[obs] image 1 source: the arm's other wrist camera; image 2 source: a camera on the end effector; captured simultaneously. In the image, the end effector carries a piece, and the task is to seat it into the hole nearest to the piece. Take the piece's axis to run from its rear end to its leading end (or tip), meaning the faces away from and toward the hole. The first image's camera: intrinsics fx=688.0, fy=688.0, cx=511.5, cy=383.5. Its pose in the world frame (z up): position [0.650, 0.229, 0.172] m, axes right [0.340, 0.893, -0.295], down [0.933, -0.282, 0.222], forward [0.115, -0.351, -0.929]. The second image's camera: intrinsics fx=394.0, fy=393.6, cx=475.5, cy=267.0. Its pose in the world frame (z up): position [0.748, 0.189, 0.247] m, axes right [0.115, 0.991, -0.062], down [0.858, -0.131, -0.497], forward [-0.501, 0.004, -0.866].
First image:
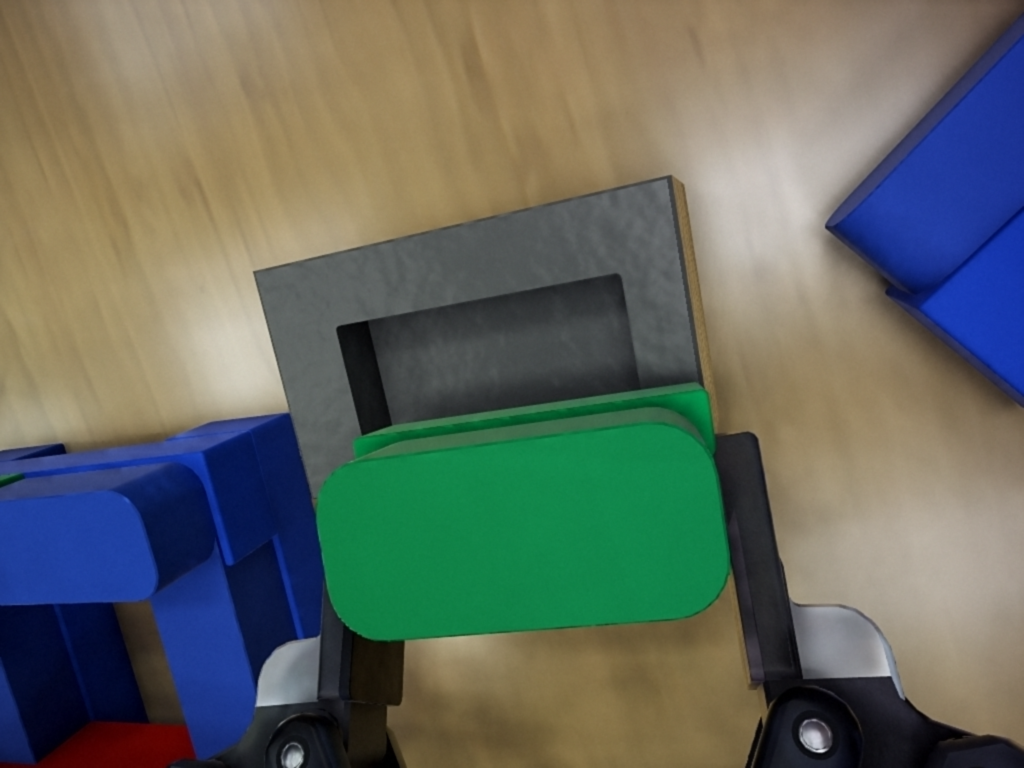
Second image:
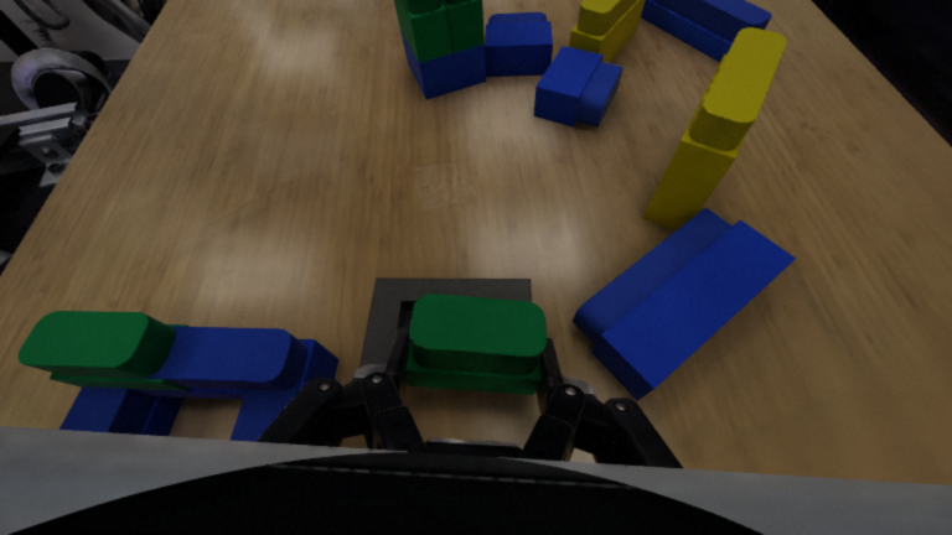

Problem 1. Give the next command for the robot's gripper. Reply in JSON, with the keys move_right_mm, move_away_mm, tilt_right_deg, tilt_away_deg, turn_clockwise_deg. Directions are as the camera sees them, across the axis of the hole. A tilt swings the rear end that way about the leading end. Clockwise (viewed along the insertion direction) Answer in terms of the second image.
{"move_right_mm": -5.3, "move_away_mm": 24.3, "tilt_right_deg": -10, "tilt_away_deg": -5, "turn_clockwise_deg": 0}
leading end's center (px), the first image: [549, 481]
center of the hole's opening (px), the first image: [483, 377]
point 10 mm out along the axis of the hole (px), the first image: [466, 388]
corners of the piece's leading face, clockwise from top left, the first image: [389, 425], [699, 381], [723, 542], [413, 572]
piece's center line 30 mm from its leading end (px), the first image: [522, 520]
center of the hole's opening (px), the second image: [453, 327]
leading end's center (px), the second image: [472, 361]
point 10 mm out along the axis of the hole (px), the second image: [451, 321]
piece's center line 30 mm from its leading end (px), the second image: [477, 333]
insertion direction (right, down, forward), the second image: [0.06, 0.50, 0.87]
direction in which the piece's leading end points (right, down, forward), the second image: [-0.07, 0.61, 0.79]
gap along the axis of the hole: 8.3 mm
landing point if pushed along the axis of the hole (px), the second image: [474, 365]
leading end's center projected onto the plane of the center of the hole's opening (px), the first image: [559, 467]
